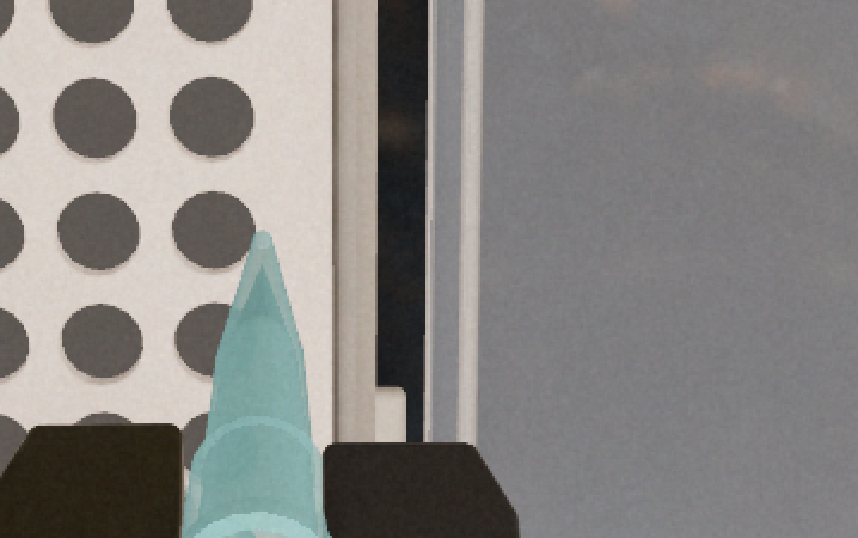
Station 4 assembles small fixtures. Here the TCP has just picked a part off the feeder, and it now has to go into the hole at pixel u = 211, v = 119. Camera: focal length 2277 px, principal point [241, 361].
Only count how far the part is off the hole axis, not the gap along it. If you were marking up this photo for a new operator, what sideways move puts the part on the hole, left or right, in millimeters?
Left, 4.6 mm

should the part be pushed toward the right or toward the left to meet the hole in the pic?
toward the left

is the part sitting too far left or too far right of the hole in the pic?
too far right

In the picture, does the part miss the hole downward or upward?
It misses downward in the picture.

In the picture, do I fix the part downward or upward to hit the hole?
Fix it upward in the picture.

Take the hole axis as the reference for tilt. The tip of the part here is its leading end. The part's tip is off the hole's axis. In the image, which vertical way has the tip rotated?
Up

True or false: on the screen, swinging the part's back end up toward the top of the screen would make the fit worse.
False
